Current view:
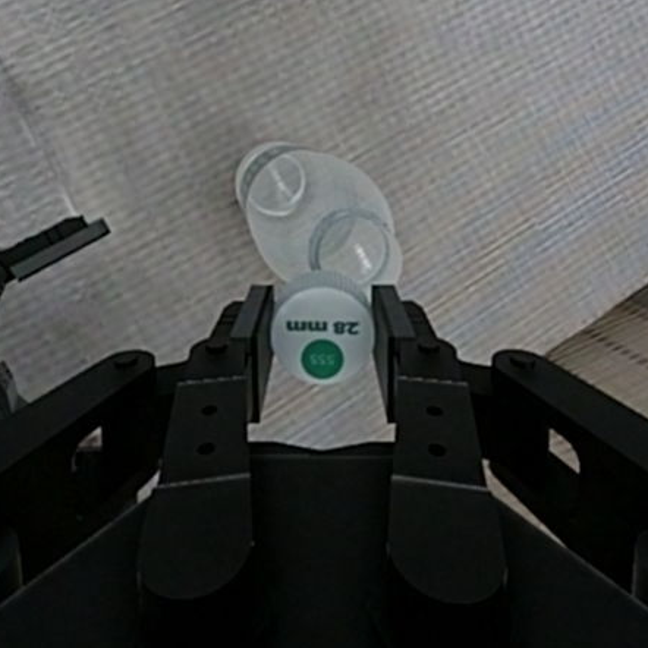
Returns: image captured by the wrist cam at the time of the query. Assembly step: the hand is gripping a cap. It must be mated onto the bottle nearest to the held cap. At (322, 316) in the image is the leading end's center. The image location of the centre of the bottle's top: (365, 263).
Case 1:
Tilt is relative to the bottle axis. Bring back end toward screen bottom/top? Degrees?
Toward screen top, 3°
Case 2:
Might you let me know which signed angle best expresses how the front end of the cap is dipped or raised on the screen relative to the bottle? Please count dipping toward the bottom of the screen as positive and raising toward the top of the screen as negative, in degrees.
-3°
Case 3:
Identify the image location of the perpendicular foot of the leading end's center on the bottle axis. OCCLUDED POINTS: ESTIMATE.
(371, 268)
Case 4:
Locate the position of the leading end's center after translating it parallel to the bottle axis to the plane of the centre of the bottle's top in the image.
(318, 310)
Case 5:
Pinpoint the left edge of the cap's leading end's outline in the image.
(273, 315)
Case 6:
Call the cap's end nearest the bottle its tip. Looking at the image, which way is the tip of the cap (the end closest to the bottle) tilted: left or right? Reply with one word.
right
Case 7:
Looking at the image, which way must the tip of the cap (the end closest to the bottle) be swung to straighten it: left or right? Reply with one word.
left
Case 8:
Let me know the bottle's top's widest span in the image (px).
79 px
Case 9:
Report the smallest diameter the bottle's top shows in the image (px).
73 px
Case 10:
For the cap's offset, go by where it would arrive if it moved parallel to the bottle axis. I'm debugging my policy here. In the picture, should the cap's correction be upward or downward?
Upward
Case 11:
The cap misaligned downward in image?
Yes
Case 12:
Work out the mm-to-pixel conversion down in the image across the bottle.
3.0
